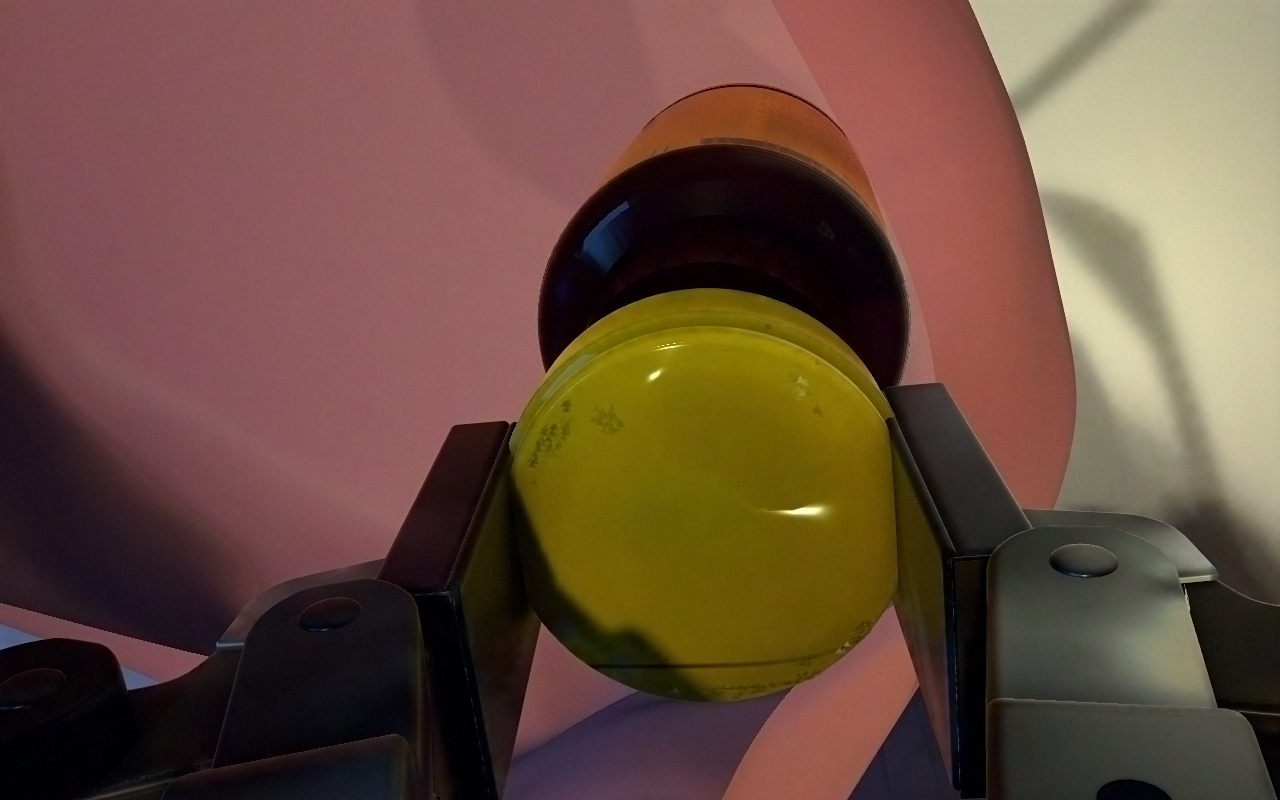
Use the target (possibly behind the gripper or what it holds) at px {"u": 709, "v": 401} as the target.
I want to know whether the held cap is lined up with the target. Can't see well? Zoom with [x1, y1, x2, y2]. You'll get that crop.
[290, 60, 950, 720]
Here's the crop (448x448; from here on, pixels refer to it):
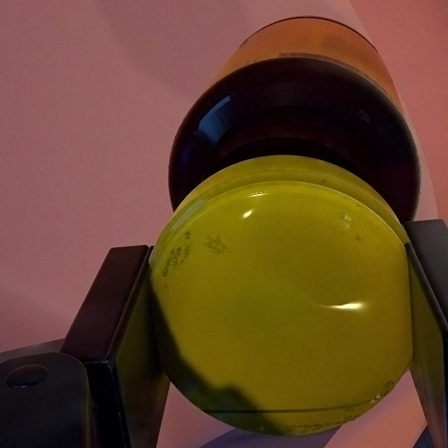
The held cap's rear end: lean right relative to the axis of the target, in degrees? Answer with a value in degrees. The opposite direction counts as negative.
+3
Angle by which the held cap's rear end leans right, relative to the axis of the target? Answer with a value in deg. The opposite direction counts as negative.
+3
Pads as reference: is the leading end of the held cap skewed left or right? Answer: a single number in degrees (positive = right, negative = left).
+1
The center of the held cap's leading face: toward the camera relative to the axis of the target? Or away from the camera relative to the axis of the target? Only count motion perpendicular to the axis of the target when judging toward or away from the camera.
away
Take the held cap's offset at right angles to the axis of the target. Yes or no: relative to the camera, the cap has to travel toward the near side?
Yes
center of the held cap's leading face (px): (283, 279)
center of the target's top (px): (284, 231)
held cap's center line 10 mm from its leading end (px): (282, 305)
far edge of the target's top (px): (271, 318)
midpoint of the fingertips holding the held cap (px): (282, 292)
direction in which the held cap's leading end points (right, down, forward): [0.06, -0.33, 0.94]
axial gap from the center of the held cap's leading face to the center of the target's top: 7.6 mm
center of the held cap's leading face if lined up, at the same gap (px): (281, 248)
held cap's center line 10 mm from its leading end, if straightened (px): (279, 306)
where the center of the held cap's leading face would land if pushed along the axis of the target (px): (285, 260)
